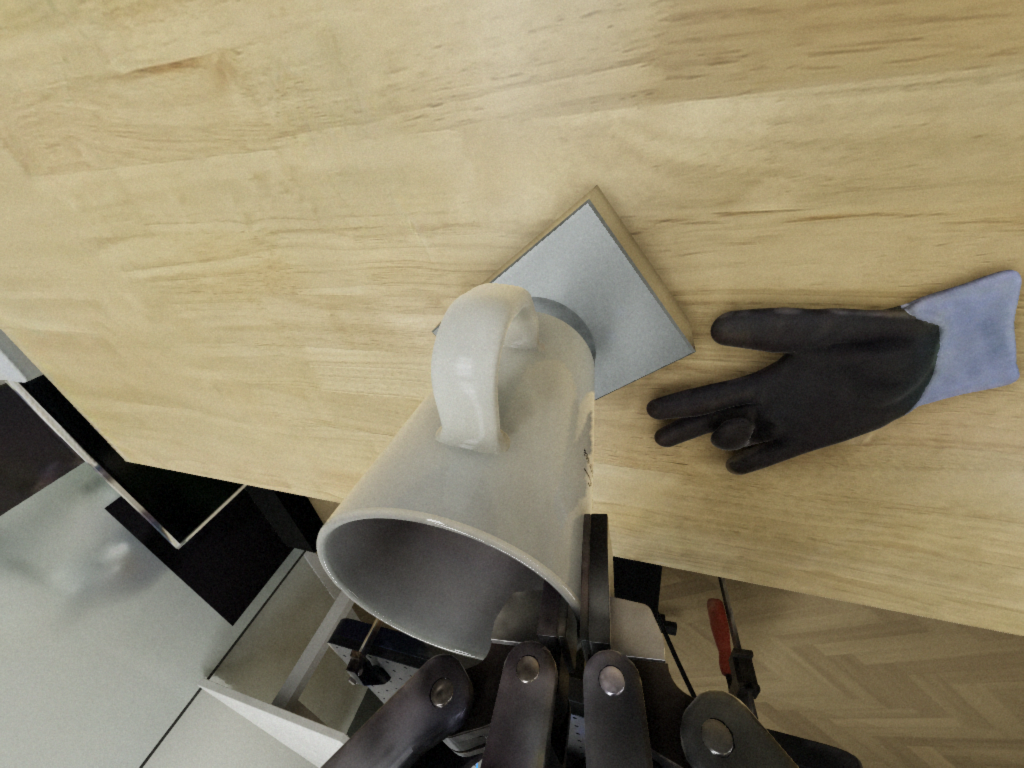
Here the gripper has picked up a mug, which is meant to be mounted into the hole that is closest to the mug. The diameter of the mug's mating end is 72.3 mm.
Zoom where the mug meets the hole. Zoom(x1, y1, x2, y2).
zoom(340, 220, 820, 700)
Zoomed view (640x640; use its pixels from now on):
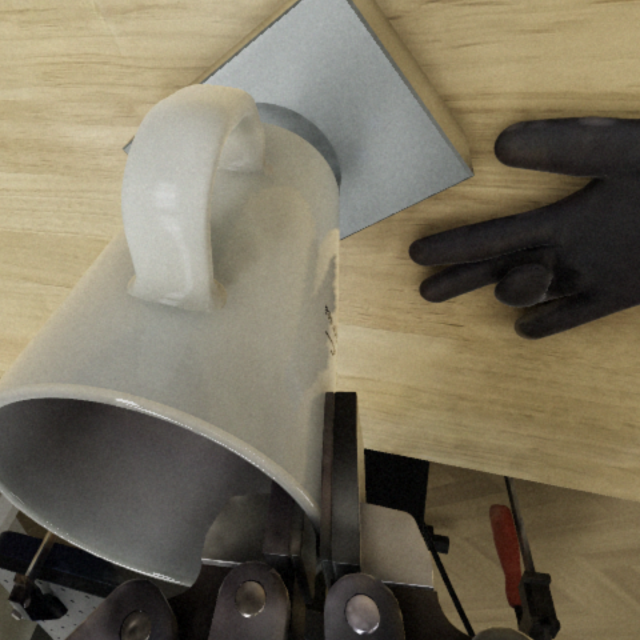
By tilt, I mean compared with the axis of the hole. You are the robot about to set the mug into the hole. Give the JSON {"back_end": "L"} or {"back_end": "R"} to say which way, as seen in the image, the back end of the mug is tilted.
{"back_end": "R"}
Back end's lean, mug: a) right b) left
a
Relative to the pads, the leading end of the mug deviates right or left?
right
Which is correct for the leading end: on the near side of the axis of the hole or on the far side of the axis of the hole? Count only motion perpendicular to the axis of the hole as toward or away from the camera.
near side
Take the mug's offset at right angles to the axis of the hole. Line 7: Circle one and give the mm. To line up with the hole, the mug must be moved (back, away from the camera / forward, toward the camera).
Back, away from the camera, 8.7 mm
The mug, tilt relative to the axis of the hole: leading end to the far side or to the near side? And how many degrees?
near side, 1°
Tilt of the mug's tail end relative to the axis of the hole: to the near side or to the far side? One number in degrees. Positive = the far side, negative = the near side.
1
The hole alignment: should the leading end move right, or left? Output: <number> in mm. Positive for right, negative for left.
-0.8
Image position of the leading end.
[255, 194]
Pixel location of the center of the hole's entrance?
[261, 176]
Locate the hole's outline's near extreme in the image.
[290, 109]
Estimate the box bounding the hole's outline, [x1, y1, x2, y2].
[188, 102, 340, 238]
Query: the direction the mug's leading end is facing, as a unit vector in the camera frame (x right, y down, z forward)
[0.24, -0.59, 0.77]
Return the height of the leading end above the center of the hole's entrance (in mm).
27.8 mm
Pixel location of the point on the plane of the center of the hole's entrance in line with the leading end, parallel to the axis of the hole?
[269, 162]
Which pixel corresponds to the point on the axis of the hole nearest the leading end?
[247, 209]
